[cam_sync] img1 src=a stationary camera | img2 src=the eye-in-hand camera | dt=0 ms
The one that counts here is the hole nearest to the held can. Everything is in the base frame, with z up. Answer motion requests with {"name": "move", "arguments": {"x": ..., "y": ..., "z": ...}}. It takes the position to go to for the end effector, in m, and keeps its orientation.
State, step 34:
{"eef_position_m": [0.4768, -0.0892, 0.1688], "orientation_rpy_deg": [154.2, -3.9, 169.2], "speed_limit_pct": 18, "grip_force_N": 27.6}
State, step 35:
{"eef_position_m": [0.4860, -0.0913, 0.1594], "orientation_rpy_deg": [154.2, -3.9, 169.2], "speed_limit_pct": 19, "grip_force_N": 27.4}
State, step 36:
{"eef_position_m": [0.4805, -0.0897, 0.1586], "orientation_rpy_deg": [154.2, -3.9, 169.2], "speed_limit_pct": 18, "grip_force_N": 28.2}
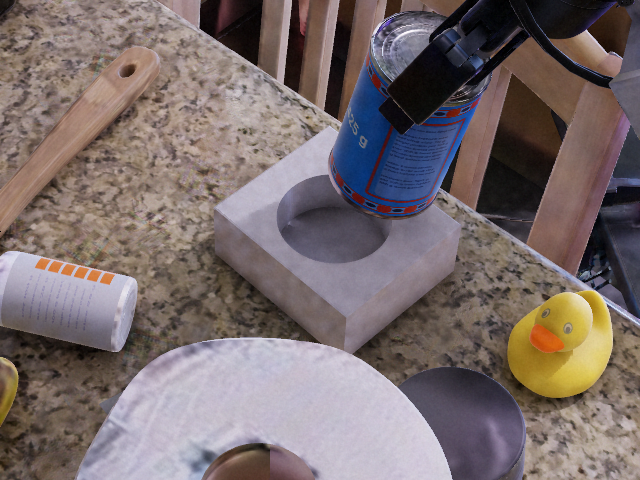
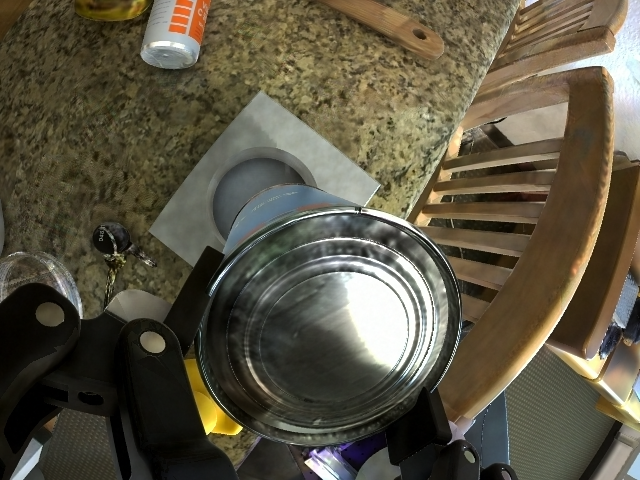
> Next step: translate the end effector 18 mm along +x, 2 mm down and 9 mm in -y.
{"name": "move", "arguments": {"x": 0.4985, "y": -0.0987, "z": 0.1566}}

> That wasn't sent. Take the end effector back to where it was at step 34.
{"name": "move", "arguments": {"x": 0.4768, "y": -0.0892, "z": 0.1688}}
